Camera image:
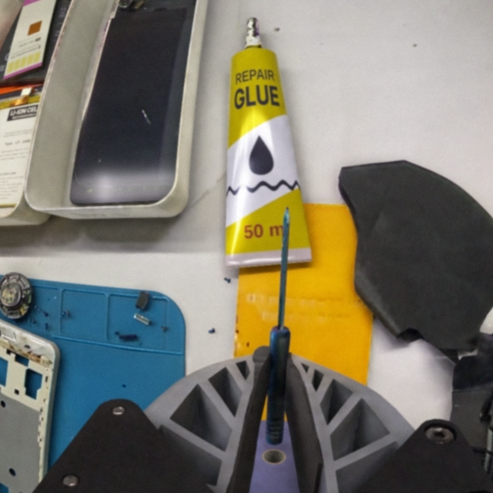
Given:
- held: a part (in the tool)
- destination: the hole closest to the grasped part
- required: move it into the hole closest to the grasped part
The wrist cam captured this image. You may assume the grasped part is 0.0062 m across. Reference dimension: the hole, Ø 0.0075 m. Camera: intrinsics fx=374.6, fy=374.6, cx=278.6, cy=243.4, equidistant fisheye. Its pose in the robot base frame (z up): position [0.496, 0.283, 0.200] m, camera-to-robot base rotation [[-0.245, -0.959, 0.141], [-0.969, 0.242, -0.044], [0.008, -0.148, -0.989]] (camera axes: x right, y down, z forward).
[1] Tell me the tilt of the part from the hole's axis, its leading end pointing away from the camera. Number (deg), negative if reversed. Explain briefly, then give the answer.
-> Leading end at [274, 440]
50 mm back along its center line: [281, 313]
If it were straight, that would be at [281, 308]
The difference has a component of 4.6 px towards the camera
At about 1.05 px/mm, that's 4.6 / 1.05 = 4.4 mm
Its tail end leans asin(4.4 / 50) = 5° that way, so its leading end points away from the camera
Answer: 5

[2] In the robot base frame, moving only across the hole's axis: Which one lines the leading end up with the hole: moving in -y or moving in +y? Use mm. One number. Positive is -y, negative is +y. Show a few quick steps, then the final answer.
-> Move right ≈ 0.3 mm, along [-0.30, -0.95, 0.02]
Move away from the camera ≈ -0.3 mm, along [0.27, -0.10, -0.96]
y: 0.3 × -0.95 + -0.3 × -0.1 = -0.3 mm
Answer: 0.3

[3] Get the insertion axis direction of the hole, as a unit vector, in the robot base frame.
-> [-0.92, 0.28, -0.29]

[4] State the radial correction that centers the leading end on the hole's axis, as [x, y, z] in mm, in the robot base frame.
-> [-0.2, -0.2, 0.3]

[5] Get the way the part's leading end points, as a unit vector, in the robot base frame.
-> [-0.89, 0.27, -0.37]

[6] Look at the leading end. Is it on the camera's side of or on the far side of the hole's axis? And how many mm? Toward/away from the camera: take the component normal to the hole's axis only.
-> 0.3 mm to the far side

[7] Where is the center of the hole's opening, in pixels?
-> [273, 456]

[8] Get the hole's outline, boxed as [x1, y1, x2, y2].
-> [263, 450, 284, 463]

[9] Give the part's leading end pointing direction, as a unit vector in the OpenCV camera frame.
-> [-0.05, 0.97, 0.23]

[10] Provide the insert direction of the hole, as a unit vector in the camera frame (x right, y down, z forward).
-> [-0.05, 0.99, 0.14]

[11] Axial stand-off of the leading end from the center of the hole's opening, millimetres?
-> 7.5 mm

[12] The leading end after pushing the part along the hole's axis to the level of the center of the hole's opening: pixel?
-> [273, 456]

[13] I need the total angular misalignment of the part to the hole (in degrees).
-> 5
